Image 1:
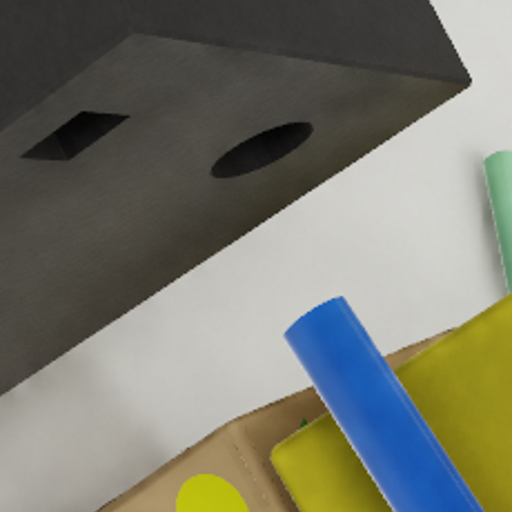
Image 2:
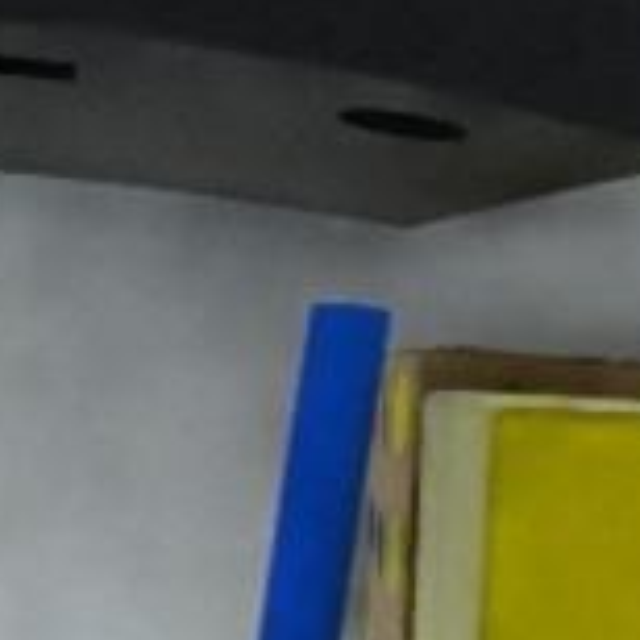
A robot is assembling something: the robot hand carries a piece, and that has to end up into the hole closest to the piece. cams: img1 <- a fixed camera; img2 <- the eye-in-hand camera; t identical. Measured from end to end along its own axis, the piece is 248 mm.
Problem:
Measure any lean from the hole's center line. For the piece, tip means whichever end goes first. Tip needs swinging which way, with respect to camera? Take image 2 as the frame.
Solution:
Toward the camera.
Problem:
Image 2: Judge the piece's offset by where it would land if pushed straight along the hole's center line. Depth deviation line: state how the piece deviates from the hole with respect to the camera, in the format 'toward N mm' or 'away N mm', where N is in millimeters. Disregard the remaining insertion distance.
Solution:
away 2.1 mm
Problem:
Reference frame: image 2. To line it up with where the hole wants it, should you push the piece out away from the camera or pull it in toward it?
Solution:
Pull in
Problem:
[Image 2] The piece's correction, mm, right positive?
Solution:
2.2 mm
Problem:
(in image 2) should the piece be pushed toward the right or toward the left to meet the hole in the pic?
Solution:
toward the right
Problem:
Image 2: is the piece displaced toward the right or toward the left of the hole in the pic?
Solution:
toward the left
